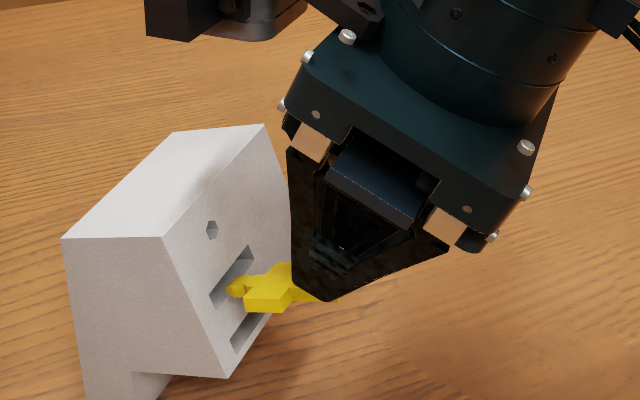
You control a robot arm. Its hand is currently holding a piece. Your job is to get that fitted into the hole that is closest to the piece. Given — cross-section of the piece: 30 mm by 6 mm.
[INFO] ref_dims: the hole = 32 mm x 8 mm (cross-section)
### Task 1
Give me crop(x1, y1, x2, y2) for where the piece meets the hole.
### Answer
crop(140, 200, 330, 390)
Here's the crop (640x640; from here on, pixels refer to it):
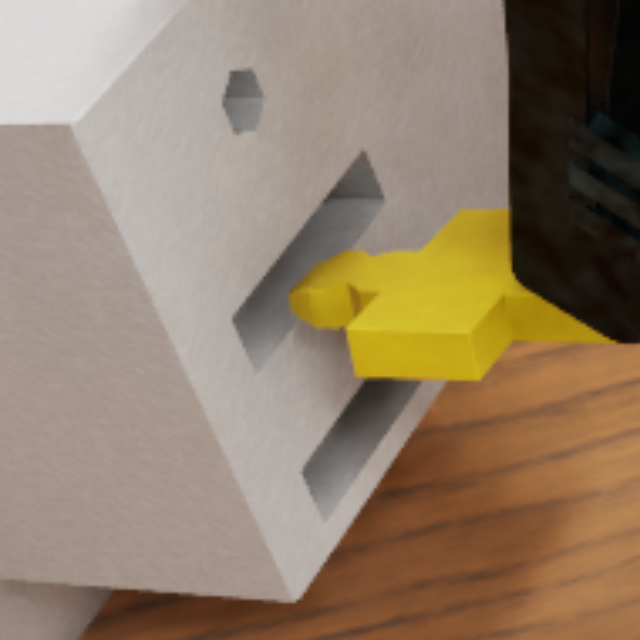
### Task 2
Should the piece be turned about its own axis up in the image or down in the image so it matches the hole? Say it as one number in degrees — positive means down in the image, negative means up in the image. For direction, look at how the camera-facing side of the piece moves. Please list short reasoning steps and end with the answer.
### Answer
Across its leading end, its midline runs from [300, 274] to [307, 303]
Matched to the hole, that would run from [299, 275] to [308, 301]
So it's rolled about 12° up in the image
Answer: 12
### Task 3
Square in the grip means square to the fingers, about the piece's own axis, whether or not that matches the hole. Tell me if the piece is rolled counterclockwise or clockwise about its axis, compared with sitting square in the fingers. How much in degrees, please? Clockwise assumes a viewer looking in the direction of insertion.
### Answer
clockwise, 7 deg
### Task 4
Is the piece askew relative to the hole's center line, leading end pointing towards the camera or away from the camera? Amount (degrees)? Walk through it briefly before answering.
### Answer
If it were straight, the piece would be seen about 54° from end-on
It's seen about 61° from end-on
Its back end leans 61 - 54 = 7° away from the camera, so its leading end points towards the camera
Answer: towards, 7 deg
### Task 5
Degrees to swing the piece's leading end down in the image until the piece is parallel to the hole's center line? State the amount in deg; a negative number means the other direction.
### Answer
0
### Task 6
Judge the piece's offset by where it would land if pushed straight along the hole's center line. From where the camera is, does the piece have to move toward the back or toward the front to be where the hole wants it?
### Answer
back
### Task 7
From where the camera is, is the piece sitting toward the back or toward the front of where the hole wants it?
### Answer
front
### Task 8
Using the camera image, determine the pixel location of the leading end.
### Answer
[304, 288]
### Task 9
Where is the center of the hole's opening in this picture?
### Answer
[311, 258]
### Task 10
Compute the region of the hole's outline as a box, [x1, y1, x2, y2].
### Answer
[230, 147, 386, 375]
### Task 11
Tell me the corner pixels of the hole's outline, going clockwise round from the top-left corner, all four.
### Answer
[364, 147], [386, 202], [256, 375], [230, 318]
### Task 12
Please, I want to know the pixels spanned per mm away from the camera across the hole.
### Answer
5.1
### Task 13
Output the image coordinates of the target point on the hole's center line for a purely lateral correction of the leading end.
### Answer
[334, 258]
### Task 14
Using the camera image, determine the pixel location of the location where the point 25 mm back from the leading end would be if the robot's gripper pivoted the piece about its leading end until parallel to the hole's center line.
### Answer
[493, 291]
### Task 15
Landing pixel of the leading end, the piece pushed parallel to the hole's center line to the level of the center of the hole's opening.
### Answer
[281, 288]
